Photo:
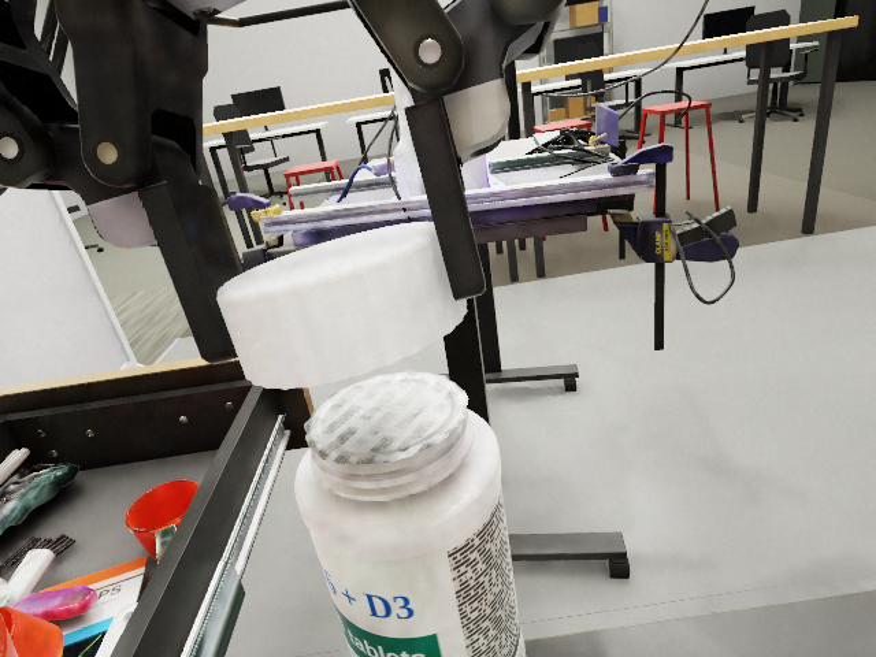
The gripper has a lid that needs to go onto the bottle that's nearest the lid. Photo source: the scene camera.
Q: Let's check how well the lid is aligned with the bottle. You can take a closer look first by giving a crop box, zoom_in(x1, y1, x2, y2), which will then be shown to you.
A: zoom_in(220, 190, 590, 560)
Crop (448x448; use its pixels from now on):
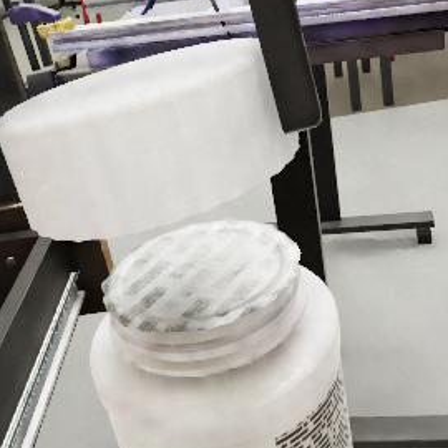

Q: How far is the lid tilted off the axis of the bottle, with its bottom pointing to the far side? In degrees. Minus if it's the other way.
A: -7

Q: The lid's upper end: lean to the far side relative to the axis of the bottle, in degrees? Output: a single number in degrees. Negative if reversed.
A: +7

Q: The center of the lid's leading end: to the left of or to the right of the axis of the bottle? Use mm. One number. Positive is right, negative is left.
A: -2
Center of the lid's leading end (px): (167, 175)
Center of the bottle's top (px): (200, 265)
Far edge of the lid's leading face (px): (161, 142)
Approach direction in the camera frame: [0.15, 0.90, 0.42]
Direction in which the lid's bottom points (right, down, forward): [0.25, 0.92, 0.31]
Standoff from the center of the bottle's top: 22 mm
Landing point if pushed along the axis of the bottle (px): (190, 272)
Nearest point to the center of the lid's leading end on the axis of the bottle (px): (178, 169)
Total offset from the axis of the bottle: 3 mm
